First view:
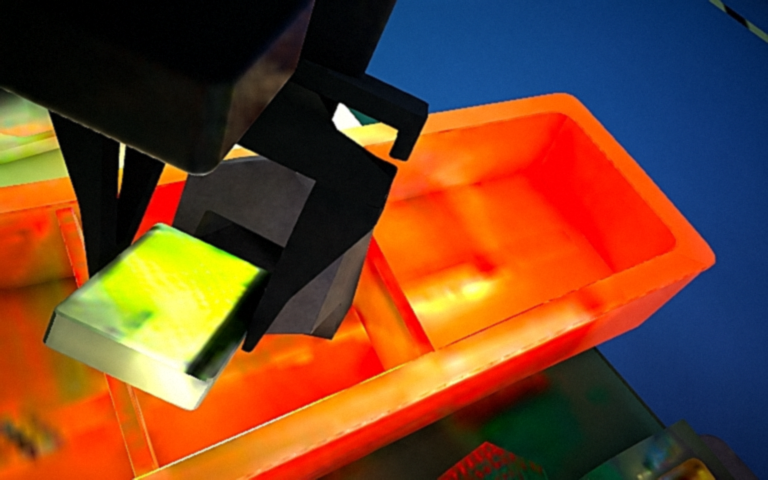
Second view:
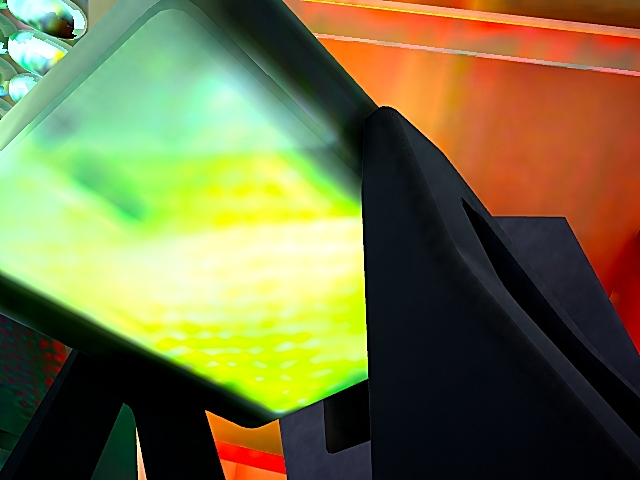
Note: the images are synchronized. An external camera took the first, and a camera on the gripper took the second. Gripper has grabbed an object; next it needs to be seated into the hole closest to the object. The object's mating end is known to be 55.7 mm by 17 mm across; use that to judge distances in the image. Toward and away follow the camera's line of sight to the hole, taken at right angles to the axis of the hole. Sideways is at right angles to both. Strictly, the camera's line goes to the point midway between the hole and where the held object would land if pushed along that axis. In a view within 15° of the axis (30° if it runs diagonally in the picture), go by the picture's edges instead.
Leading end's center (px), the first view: (213, 263)
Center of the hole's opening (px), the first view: (250, 251)
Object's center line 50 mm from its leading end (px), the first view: (146, 335)
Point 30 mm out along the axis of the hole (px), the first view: (216, 269)
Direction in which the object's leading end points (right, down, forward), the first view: [0.18, -0.44, 0.88]
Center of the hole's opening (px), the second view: (430, 374)
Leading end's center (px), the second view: (367, 338)
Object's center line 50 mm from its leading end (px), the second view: (137, 170)
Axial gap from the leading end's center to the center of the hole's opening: 34.5 mm
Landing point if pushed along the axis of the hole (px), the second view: (436, 390)
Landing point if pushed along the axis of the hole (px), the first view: (252, 243)
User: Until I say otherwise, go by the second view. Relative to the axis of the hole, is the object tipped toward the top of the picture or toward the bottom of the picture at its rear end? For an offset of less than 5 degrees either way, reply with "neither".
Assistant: Up
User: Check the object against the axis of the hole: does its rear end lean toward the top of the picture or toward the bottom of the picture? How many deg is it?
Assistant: Up, 9 degrees
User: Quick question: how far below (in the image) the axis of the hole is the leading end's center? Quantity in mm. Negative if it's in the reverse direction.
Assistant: 3.7
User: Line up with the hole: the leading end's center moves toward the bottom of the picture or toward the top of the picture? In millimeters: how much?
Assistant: Up, 3.7 mm
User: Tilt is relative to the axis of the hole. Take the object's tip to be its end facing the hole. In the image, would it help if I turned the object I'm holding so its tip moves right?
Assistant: No
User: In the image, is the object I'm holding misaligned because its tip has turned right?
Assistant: Yes
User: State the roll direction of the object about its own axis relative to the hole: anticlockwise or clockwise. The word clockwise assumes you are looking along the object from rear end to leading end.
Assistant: Clockwise
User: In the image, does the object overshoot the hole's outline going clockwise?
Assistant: Yes.
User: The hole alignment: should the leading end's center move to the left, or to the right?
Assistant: Left
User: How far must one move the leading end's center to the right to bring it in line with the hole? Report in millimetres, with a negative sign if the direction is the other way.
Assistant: -1.2
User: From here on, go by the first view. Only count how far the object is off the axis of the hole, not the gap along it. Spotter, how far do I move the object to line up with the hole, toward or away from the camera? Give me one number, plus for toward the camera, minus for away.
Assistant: -2.7 mm
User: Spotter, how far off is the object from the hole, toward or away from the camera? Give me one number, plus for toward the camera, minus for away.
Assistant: +2.7 mm
